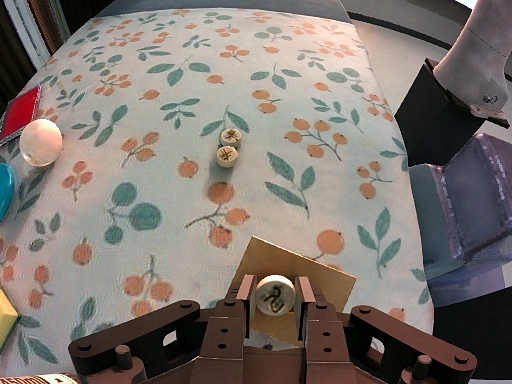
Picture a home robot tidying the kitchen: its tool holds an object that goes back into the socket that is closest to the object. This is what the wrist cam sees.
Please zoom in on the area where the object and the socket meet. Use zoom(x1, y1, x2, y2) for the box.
zoom(200, 220, 320, 340)
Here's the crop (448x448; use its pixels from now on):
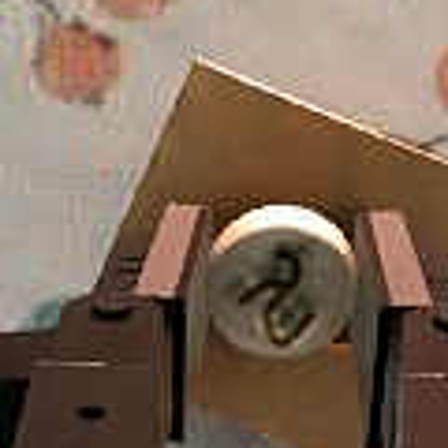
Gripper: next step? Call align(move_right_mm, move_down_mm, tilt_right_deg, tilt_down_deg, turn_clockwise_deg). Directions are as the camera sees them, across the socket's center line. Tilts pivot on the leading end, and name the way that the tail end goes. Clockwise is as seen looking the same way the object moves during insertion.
align(11.2, 4.4, 0, -12, 0)
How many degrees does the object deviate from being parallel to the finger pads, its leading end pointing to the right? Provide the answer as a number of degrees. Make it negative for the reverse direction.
0
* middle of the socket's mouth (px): x=346, y=279
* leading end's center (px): x=281, y=270
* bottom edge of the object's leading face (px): x=281, y=334
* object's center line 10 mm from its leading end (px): x=280, y=294
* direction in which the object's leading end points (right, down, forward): [0.09, 0.00, 1.00]
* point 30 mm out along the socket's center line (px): x=355, y=314
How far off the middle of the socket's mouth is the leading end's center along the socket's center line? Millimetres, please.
Can't tell exactly from nearly end-on: about 7 to 26 mm. A side view would settle it.
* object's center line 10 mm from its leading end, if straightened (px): x=280, y=281
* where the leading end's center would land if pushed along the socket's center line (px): x=283, y=256
